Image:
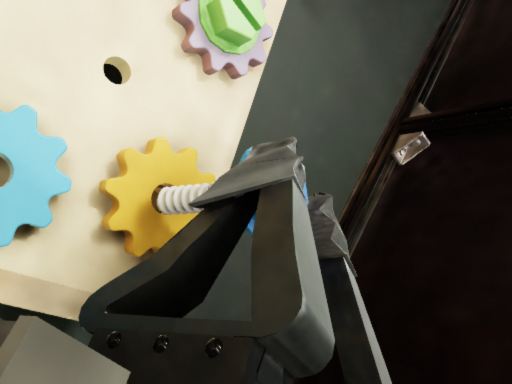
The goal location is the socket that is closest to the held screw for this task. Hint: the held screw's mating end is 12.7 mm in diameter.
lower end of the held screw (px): [164, 199]
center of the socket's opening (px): [166, 199]
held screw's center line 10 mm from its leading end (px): [183, 198]
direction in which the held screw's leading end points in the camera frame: [-0.86, 0.07, 0.50]
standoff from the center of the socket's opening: 7 mm
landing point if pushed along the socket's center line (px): [157, 199]
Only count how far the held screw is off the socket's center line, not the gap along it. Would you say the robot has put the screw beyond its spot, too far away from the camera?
No
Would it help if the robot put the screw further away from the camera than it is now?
Yes
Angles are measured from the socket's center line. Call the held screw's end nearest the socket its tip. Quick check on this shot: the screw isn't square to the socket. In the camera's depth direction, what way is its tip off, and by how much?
Toward the camera, 23°
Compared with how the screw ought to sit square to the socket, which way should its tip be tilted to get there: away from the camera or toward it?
Away from the camera
